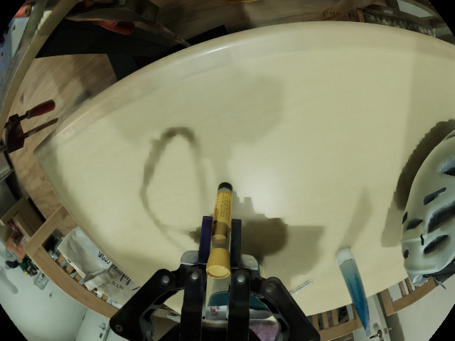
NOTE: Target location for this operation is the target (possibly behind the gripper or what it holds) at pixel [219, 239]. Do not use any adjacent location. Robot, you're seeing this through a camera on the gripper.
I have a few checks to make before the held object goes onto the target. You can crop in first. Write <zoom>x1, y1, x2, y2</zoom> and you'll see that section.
<zoom>170, 210, 270, 310</zoom>
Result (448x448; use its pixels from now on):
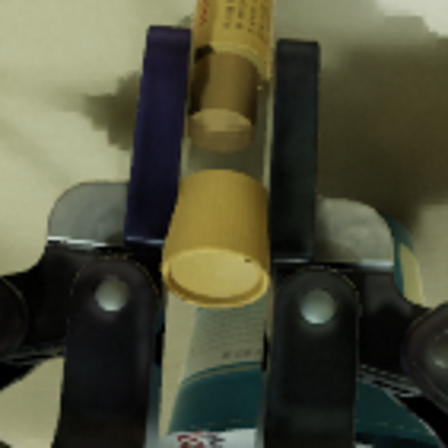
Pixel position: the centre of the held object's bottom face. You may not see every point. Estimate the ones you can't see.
(221, 200)
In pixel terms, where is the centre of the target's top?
(219, 131)
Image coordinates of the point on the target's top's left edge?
(184, 126)
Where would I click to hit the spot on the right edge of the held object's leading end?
(271, 205)
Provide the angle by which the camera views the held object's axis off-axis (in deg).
50.4 degrees
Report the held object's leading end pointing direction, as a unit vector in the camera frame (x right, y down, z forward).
[0.03, -0.40, 0.92]
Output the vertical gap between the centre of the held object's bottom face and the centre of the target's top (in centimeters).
1.34 cm
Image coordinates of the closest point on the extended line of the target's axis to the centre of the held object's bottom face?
(211, 198)
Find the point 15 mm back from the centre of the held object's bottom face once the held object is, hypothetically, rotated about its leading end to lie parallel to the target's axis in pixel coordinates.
(211, 285)
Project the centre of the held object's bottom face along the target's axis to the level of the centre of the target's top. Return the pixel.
(229, 133)
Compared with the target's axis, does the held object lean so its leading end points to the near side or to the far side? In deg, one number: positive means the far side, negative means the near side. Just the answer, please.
+6.8
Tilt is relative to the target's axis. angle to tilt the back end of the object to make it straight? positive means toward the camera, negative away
-6.8°
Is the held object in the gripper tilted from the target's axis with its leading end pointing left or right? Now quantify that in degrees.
Left, 1.2 degrees
